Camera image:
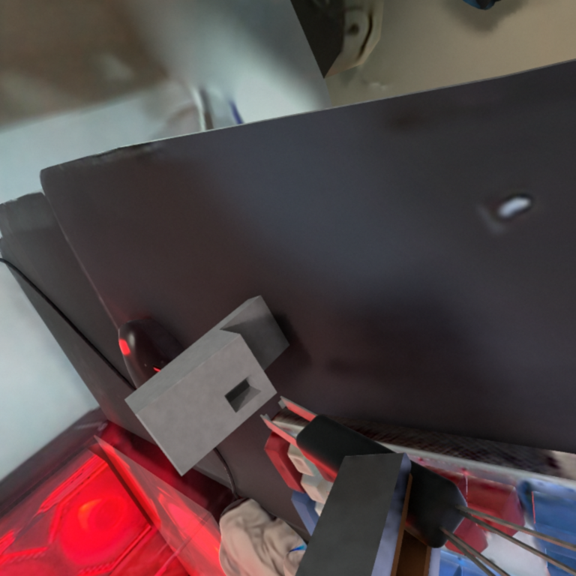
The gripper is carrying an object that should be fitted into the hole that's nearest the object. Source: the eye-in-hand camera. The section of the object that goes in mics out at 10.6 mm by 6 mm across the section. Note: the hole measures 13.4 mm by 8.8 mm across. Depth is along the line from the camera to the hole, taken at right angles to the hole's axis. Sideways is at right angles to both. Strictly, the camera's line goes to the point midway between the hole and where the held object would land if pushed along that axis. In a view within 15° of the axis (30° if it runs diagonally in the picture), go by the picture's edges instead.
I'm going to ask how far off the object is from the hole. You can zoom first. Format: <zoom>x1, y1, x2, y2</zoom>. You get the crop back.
<zoom>210, 320, 360, 470</zoom>
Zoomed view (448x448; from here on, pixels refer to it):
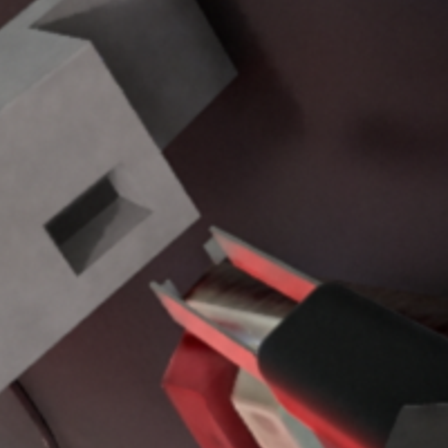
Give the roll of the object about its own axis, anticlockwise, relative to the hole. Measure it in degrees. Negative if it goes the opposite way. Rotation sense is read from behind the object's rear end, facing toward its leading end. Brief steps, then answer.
Across its leading end, its midline runs from [160, 301] to [222, 242]
Matched to the hole, that would run from [159, 299] to [223, 243]
So it's rolled about 2° anticlockwise
So: +2
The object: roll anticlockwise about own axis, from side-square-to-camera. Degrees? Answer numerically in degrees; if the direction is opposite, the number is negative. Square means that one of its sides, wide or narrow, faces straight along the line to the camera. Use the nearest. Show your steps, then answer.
Across its leading end, its midline runs from [160, 301] to [222, 242]
Square to the camera, that would run from [169, 309] to [213, 233]
So it's rolled about 20° clockwise
So: -20
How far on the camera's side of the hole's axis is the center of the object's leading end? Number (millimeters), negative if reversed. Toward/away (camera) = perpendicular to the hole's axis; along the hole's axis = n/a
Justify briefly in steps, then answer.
Leading end at [192, 271], hole at [99, 218]
Gap along the axis ≈ 15.4 mm
Pushed straight in, it lands at [139, 244]
Its miss has a component of 47.5 px further from the camera
Scale that way ≈ 6.64 px/mm
Offset = 47.5 / 6.64 = 7.2 mm
So: -7.2
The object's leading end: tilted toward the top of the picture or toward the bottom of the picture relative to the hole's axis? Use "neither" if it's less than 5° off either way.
neither
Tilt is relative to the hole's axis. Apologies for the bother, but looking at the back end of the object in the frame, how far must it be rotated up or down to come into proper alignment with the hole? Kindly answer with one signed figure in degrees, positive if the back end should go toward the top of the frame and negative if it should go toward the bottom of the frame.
+2°
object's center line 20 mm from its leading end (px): [272, 320]
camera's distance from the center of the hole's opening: 17.7 cm
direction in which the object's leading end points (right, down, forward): [-0.47, -0.02, 0.88]
